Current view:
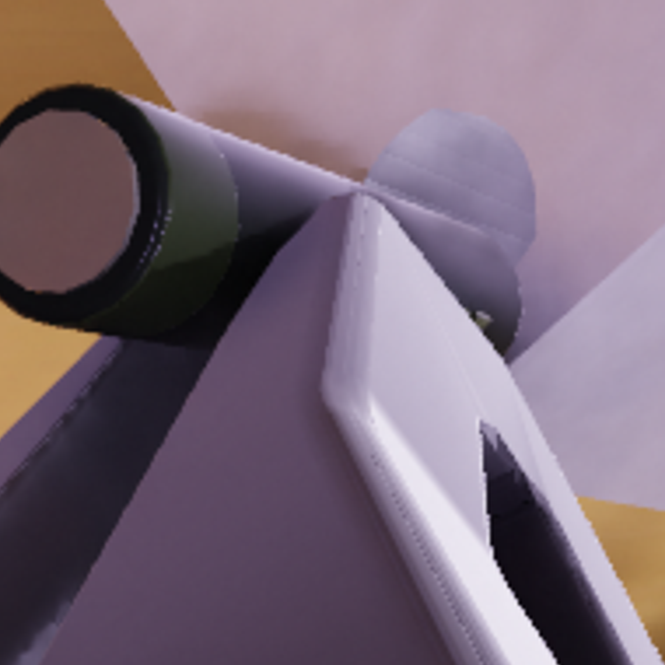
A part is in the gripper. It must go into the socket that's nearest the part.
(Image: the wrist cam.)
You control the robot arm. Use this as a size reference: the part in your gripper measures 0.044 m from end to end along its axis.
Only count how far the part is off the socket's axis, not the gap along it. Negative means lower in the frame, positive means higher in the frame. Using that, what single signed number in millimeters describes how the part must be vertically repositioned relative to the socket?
+5.6 mm

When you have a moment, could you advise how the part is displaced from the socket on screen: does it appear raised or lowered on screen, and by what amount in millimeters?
Lowered, 5.6 mm

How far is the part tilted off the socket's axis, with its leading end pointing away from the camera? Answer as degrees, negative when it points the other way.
8

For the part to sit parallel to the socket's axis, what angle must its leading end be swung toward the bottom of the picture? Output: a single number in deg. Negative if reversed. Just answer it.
0

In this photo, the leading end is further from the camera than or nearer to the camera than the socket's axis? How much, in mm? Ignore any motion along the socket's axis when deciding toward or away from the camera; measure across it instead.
nearer, 4.0 mm

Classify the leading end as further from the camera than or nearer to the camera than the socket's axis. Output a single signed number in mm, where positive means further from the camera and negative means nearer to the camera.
-4.0

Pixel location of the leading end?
(453, 309)

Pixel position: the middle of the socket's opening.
(444, 211)

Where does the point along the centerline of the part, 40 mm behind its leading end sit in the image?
(103, 214)

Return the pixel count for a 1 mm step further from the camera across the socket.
13.4

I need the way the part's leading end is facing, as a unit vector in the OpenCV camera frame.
[0.42, 0.08, 0.90]

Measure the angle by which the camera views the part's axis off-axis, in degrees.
23°

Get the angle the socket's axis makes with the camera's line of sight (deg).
32°

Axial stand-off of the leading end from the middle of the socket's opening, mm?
1.6 mm

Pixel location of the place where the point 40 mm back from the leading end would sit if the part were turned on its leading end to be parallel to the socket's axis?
(12, 171)

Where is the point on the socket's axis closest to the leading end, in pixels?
(432, 206)

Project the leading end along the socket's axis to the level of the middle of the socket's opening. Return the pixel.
(466, 313)

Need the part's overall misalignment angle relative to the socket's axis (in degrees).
8°
